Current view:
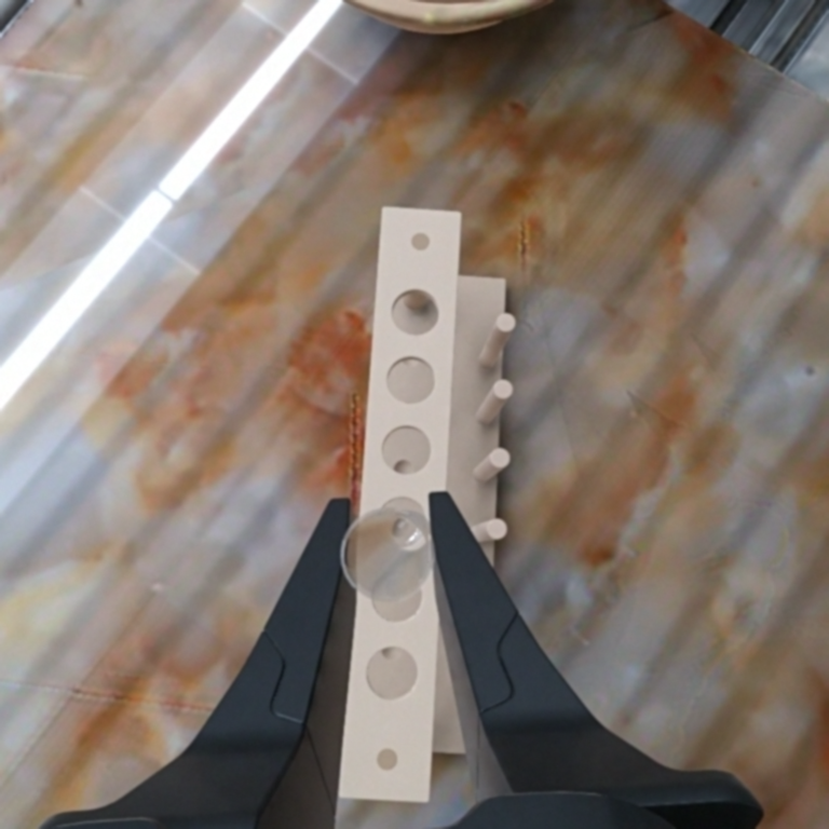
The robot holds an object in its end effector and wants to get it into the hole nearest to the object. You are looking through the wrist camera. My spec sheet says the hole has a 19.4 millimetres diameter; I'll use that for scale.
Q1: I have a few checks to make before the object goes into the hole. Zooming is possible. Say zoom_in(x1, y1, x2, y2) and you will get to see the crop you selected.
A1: zoom_in(340, 460, 460, 580)
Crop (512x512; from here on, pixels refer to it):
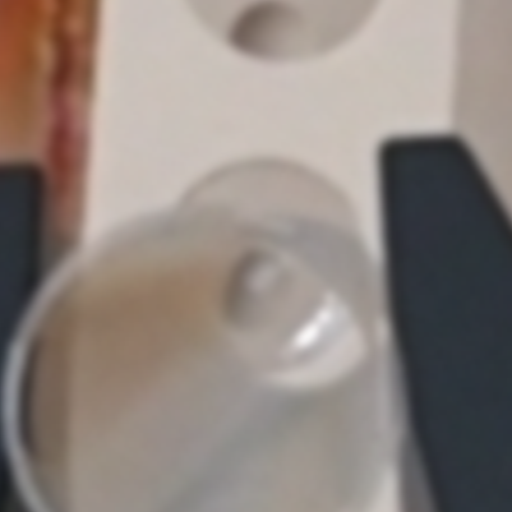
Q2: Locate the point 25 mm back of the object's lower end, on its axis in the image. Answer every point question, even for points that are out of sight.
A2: (296, 313)
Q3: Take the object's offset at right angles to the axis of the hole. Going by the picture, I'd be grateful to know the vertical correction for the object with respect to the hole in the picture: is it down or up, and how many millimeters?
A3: Up, 3.7 mm
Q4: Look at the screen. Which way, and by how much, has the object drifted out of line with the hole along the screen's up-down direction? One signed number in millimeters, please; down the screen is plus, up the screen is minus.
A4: +3.7 mm
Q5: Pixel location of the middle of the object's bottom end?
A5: (302, 306)
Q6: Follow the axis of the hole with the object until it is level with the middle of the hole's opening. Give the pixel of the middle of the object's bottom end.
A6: (302, 307)
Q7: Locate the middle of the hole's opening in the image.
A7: (266, 266)
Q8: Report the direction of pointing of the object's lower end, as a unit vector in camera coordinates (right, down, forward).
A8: [0.02, 0.12, 0.99]
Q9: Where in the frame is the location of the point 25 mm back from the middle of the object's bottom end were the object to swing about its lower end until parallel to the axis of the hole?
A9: (311, 298)
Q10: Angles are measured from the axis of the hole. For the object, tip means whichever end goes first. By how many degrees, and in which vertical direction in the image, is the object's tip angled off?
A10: 3° up
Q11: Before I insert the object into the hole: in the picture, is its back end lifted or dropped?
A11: Dropped
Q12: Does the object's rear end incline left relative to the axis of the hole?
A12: yes
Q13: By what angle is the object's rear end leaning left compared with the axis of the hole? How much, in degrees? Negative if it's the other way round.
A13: 3
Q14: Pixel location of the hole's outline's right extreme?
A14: (372, 266)
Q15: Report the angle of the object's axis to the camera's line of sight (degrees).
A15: 2°
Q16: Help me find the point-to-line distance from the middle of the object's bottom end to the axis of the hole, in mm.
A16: 5.0 mm
